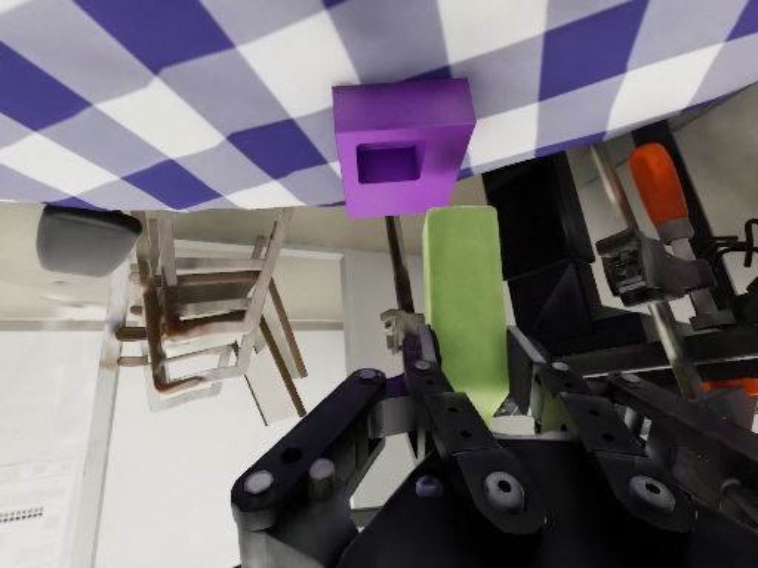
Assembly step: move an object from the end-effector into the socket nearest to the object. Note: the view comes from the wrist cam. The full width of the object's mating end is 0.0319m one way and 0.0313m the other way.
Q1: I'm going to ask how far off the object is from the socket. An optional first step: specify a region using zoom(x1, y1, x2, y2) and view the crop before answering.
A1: zoom(330, 60, 680, 410)
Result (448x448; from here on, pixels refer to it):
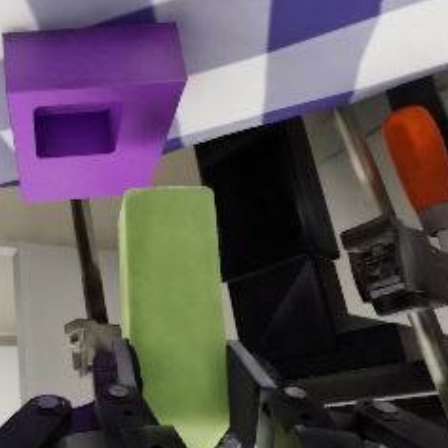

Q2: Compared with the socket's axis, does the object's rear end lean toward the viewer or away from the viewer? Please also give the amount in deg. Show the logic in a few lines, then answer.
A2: If it were straight, the object would be seen about 64° from end-on
It's seen about 68° from end-on
Its rear end leans 68 - 64 = 4° away from the viewer, so its leading end points toward the viewer
=> Away, 4°

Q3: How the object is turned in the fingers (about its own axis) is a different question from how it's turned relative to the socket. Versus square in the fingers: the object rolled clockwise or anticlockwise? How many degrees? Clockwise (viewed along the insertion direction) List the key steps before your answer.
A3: Across its leading end, its midline runs from [121, 202] to [202, 200]
Square in the fingers, that would run from [122, 202] to [202, 200]
So it's rolled about 0°
=> 0°

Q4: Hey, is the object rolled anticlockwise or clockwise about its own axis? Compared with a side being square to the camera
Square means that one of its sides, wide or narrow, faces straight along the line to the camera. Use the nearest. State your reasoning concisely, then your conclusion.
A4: Across its leading end, its midline runs from [121, 202] to [202, 200]
Square to the camera, that would run from [122, 205] to [203, 197]
So it's rolled about 11° clockwise
=> Clockwise

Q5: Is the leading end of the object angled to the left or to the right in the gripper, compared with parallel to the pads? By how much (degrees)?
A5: Left, 1°

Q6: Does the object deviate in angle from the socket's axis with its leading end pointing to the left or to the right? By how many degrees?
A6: Right, 6°

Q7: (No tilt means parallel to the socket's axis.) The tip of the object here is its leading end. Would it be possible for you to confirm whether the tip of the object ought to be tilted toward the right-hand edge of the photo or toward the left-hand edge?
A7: It ought to be tilted toward the left-hand edge.

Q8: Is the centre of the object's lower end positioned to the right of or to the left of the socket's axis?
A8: Right

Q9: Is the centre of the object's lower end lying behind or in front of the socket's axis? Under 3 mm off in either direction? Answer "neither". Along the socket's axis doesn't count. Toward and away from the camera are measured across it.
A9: Behind

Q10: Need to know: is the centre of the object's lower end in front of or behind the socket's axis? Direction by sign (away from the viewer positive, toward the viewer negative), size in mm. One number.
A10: 5.6

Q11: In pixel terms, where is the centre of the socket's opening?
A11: [77, 132]

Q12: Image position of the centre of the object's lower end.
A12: [162, 201]

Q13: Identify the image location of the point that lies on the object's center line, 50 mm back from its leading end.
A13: [169, 330]

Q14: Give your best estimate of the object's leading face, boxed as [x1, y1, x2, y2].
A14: [119, 183, 213, 216]

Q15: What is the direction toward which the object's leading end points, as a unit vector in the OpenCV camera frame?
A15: [-0.01, -0.98, 0.22]

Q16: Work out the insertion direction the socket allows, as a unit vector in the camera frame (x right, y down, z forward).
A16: [-0.09, -0.95, 0.31]

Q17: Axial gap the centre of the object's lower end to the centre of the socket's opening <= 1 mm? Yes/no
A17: No

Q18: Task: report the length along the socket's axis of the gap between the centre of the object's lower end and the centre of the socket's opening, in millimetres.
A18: 34.2 mm

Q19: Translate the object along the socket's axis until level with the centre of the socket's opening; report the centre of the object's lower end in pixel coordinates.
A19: [149, 126]

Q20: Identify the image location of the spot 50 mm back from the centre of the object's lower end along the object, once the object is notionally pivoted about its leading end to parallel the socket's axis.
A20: [184, 328]
